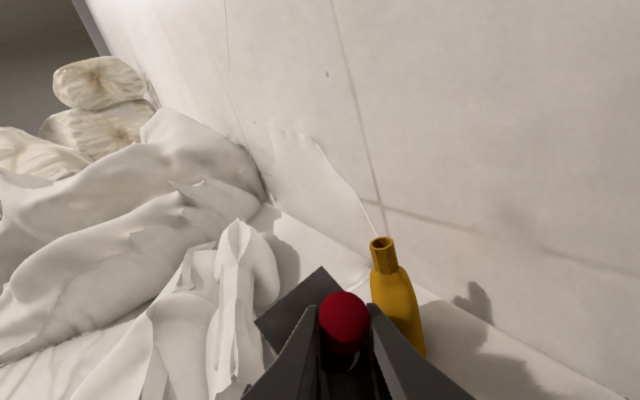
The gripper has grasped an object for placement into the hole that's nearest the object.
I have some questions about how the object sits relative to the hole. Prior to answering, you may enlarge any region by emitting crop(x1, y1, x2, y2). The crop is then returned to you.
crop(280, 250, 430, 400)
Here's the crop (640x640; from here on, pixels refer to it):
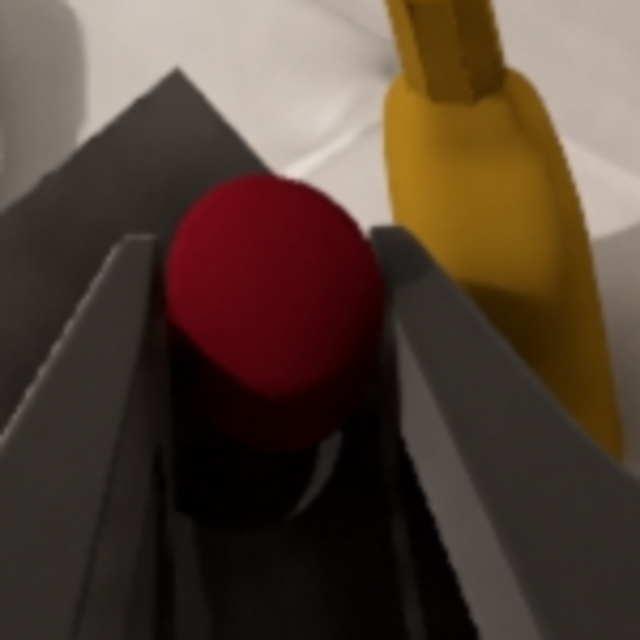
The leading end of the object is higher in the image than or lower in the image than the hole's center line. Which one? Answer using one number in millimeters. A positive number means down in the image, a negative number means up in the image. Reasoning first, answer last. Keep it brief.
Leading end at (268, 335), hole at (227, 401)
Gap along the axis ≈ 3.3 mm
Pushed straight in, it lands at (265, 342)
Its miss has a component of 59.4 px up in the image
Scale that way ≈ 12.63 px/mm
Offset = 59.4 / 12.63 = 4.7 mm
Final answer: -4.7
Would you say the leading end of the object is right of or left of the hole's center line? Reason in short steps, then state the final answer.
Leading end at (268, 335), hole at (227, 401)
Gap along the axis ≈ 3.3 mm
Pushed straight in, it lands at (265, 342)
Its miss has a component of 39.7 px right
Scale that way ≈ 11.58 px/mm
Offset = 39.7 / 11.58 = 3.4 mm
Final answer: Right
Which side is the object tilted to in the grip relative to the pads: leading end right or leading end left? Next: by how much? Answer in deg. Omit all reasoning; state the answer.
Left, 5 deg
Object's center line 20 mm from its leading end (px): (294, 291)
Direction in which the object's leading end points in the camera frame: [-0.03, 0.52, 0.85]
